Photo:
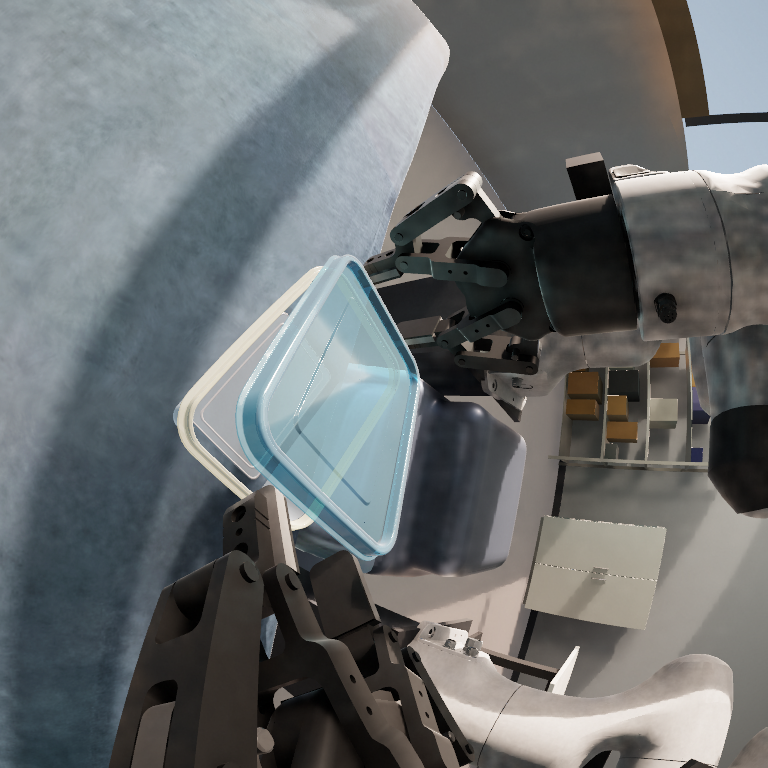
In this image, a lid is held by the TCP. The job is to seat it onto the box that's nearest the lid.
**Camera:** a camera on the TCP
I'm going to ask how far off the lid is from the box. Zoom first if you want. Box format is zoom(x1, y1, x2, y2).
zoom(90, 200, 540, 650)
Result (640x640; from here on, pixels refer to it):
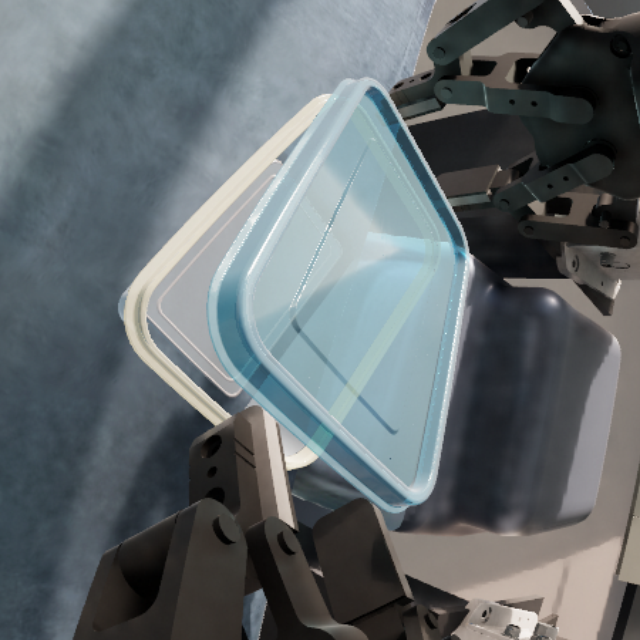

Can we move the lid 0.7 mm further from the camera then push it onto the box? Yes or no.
No. Tilt the lid's rear end 13° toward the bottom of the picture and 15° nearer to the camera, pivoting on its leading end. Then make that move, and push it straight on.
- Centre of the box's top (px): (322, 276)
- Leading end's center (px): (374, 275)
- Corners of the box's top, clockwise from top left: (349, 80), (450, 250), (303, 485), (117, 319)
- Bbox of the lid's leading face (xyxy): [179, 65, 459, 530]
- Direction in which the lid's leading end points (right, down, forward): [-0.88, 0.23, 0.42]
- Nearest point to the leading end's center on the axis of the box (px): (376, 277)
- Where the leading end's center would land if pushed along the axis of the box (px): (321, 274)
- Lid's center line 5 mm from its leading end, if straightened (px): (384, 275)
